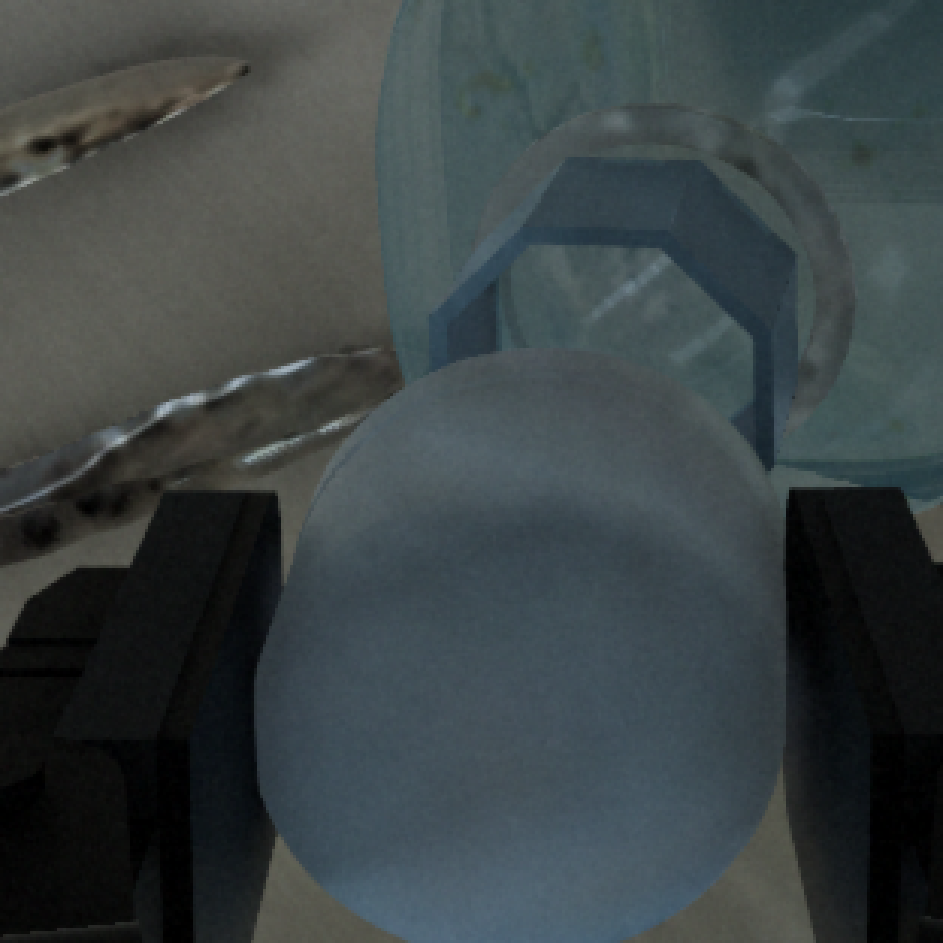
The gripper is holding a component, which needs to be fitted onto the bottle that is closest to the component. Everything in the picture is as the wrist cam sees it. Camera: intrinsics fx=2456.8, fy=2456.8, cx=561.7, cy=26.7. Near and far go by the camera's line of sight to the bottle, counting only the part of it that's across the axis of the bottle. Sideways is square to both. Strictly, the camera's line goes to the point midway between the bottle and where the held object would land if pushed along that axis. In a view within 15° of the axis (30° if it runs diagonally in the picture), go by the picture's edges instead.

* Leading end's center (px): (544, 568)
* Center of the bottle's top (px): (601, 392)
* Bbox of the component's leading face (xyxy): [300, 346, 787, 777]
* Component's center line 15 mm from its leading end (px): (545, 694)
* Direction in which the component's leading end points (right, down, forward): [-0.01, -0.30, 0.96]
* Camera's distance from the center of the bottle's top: 18.3 cm
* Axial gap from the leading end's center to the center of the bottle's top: 21.8 mm
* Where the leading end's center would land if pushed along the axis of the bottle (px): (603, 433)
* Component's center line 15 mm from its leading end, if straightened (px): (494, 682)

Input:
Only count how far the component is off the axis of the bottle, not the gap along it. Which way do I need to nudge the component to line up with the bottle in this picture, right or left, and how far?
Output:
Left, 1.4 mm

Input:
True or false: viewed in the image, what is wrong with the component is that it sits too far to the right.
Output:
True

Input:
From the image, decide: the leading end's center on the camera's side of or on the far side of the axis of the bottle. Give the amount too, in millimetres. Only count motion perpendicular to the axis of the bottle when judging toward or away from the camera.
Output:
3.0 mm to the far side

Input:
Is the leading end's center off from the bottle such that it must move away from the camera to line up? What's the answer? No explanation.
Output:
No

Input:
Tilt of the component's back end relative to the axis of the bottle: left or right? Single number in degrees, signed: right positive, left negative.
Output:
12

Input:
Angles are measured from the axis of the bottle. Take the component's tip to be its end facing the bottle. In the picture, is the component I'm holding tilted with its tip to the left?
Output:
Yes
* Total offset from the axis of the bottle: 3.3 mm
